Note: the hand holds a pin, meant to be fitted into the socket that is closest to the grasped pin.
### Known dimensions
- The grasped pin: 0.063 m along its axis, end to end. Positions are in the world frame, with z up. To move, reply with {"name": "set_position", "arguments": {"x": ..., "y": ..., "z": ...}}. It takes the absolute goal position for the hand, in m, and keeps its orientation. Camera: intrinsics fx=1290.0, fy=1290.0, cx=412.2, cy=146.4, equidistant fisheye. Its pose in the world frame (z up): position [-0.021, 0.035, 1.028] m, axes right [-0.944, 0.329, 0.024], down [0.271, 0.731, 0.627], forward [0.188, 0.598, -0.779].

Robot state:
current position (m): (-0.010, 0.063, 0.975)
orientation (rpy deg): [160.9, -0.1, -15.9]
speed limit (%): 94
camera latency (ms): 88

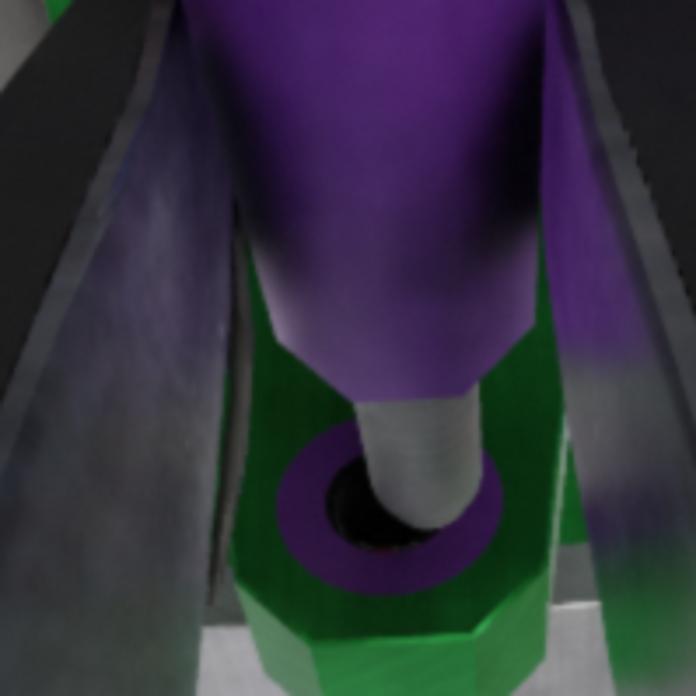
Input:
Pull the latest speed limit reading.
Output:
94%

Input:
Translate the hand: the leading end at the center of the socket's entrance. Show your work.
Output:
Now at (-0.010, 0.063, 0.975)
Move by (0.004, 0.004, -0.003)
x: -0.010 + 0.004 = -0.006
y: 0.063 + 0.004 = 0.067
z: 0.975 - 0.003 = 0.972
Answer: {"name": "set_position", "arguments": {"x": -0.006, "y": 0.067, "z": 0.972}}
